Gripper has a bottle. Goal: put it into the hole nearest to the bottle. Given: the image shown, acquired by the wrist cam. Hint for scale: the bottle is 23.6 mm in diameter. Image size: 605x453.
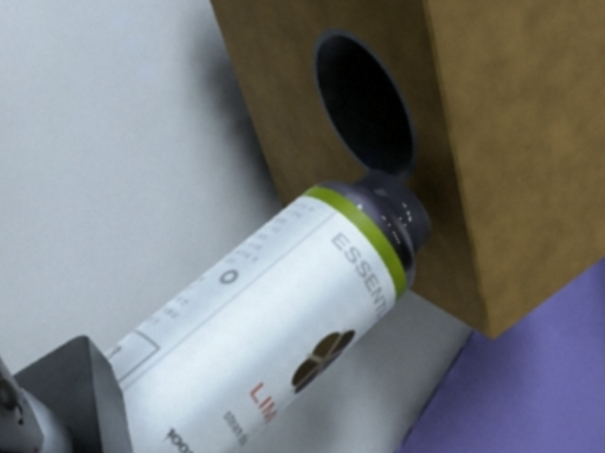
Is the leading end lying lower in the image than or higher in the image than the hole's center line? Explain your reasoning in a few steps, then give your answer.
Leading end at [397, 207], hole at [362, 108]
Gap along the axis ≈ 6.0 mm
Pushed straight in, it lands at [423, 191]
Its miss has a component of 101.9 px down in the image
Scale that way ≈ 5.76 px/mm
Offset = 101.9 / 5.76 = 17.7 mm
So: lower
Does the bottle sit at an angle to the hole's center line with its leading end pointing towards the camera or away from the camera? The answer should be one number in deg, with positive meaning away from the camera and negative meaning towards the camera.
2
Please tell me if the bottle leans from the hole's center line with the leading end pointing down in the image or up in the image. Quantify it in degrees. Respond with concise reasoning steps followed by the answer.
Leading end at [397, 207]
50 mm back along its center line: [167, 408]
If it were straight, that would be at [136, 369]
The difference has a component of 48.1 px down in the image
At about 6.79 px/mm, that's 48.1 / 6.79 = 7.1 mm
Its tail end leans asin(7.1 / 50) = 8° that way, so its leading end points up in the image
So: up, 8 degrees
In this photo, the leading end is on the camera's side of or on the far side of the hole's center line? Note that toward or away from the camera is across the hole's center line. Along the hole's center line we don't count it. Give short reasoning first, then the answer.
Leading end at [397, 207], hole at [362, 108]
Gap along the axis ≈ 6.0 mm
Pushed straight in, it lands at [423, 191]
Its miss has a component of 12.1 px towards the camera
Scale that way ≈ 2.69 px/mm
Offset = 12.1 / 2.69 = 4.5 mm
So: camera's side
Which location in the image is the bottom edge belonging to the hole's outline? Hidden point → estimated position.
[400, 175]
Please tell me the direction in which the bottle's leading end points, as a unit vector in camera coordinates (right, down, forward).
[0.68, -0.62, 0.40]
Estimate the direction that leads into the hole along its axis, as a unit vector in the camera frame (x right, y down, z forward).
[0.77, -0.51, 0.40]
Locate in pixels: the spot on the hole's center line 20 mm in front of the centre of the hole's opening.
[268, 160]
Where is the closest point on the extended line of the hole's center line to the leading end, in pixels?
[335, 123]
